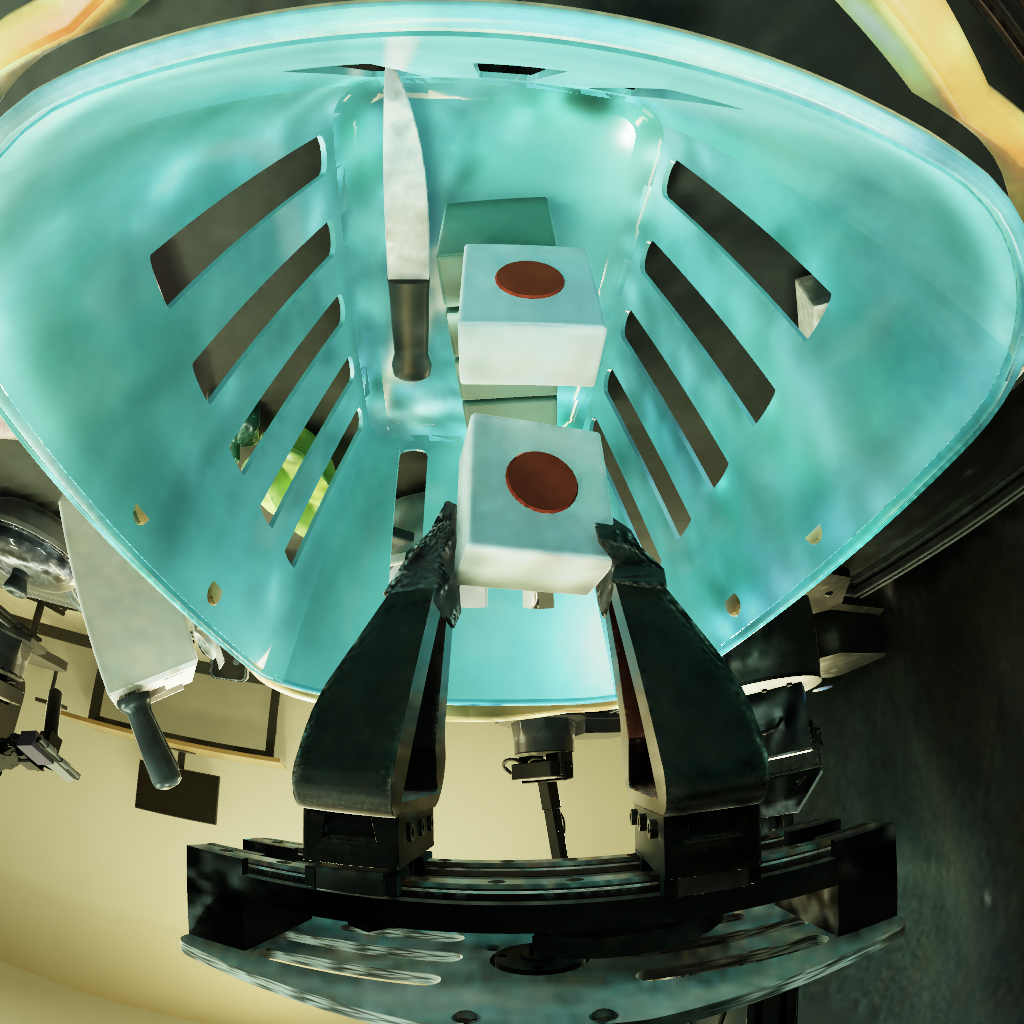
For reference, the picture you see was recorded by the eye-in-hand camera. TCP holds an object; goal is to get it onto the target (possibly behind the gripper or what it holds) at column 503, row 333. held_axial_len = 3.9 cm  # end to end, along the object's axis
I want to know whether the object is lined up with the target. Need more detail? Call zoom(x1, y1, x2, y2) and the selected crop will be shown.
zoom(350, 210, 740, 600)
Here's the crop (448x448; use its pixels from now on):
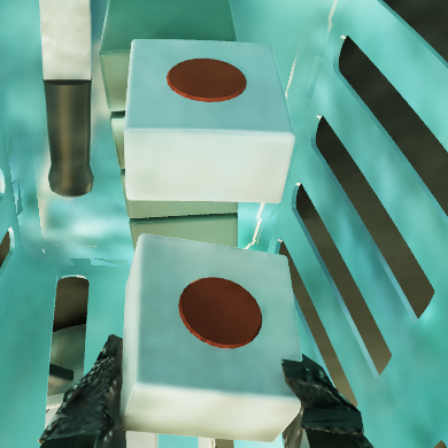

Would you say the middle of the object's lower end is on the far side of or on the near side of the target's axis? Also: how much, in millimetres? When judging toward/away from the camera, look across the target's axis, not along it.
Far side, 4 mm

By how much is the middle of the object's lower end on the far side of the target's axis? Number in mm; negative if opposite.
+4

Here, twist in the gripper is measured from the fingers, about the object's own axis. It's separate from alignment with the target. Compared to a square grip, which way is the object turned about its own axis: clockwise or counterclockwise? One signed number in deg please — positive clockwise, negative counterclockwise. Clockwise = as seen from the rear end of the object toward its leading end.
+17.8

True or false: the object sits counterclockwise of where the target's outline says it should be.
False.

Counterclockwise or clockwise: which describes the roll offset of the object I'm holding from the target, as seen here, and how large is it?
Clockwise, 16.7°.

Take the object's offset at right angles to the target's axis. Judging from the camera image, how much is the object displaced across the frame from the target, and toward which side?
6 mm toward the right

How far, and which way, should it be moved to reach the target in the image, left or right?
6 mm left

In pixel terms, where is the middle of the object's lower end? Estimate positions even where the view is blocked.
(204, 270)

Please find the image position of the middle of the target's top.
(176, 141)

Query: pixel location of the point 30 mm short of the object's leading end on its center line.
(209, 379)

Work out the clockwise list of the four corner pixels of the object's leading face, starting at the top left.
(139, 230), (288, 253), (260, 304), (125, 286)

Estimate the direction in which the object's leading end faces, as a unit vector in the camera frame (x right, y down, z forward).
[-0.02, -0.84, 0.54]

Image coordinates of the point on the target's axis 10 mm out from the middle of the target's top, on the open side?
(176, 163)

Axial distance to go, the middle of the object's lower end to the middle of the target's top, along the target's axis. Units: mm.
45 mm

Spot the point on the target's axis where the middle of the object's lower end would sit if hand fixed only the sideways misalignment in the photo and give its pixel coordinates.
(178, 261)

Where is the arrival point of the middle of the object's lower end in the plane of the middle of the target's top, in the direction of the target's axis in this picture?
(197, 150)
